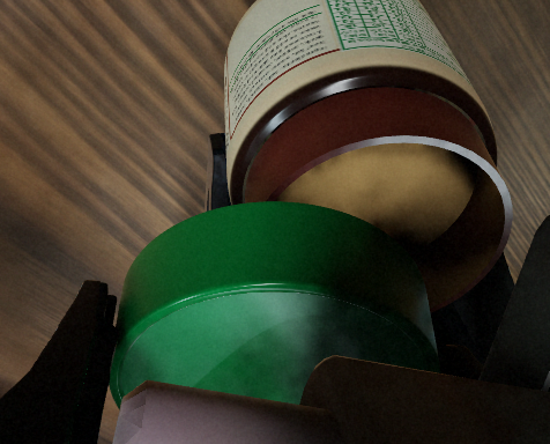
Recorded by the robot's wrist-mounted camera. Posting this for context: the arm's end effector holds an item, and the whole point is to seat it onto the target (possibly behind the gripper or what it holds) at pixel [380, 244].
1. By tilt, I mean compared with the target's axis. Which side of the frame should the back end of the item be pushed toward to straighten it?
Right

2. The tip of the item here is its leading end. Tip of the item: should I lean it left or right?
Left.

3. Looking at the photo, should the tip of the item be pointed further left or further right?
It should be pointed further left.

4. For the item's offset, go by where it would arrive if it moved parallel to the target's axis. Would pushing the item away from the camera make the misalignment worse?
Yes

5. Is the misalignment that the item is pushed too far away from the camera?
Yes

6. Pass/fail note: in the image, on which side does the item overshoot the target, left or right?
Left

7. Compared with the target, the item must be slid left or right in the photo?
Right
